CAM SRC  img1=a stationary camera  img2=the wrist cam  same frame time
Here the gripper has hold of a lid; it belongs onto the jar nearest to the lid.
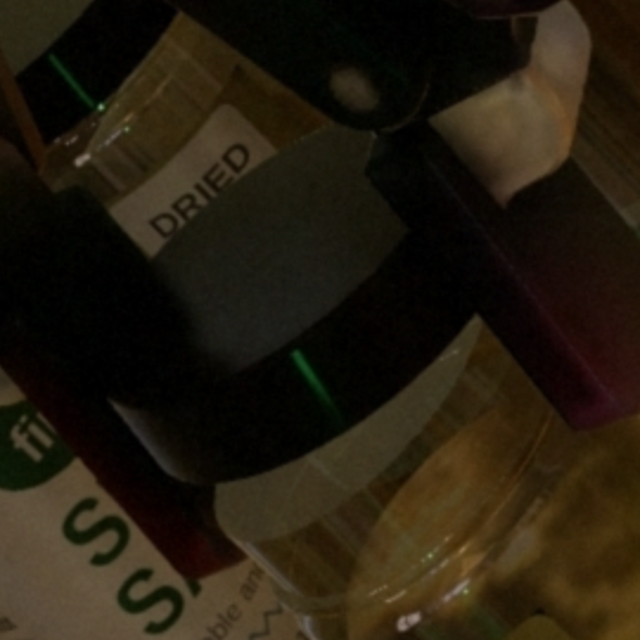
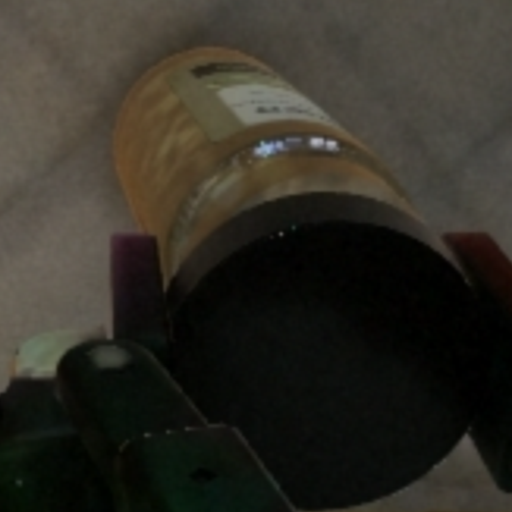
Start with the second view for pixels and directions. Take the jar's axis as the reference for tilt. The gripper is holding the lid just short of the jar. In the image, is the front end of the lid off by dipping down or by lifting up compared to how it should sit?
up

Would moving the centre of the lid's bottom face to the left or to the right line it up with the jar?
Right

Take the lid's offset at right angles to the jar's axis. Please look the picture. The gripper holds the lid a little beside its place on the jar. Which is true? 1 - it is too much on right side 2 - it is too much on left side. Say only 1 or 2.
2

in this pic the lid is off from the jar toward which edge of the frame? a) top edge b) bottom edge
b

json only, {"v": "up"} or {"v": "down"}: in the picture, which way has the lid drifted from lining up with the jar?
{"v": "down"}

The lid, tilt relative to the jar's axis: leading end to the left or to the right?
Right
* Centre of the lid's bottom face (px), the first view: x=334, y=329
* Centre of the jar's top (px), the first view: x=347, y=399
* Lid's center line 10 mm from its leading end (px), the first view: x=275, y=256
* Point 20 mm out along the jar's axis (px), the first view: x=210, y=269
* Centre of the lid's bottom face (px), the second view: x=312, y=337
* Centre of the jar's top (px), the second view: x=317, y=294
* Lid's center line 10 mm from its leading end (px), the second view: x=325, y=374
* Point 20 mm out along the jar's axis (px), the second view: x=362, y=356
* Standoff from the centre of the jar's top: 5.5 mm
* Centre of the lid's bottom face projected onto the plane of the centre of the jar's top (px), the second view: x=302, y=321
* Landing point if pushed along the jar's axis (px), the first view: x=370, y=364

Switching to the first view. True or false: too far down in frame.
False
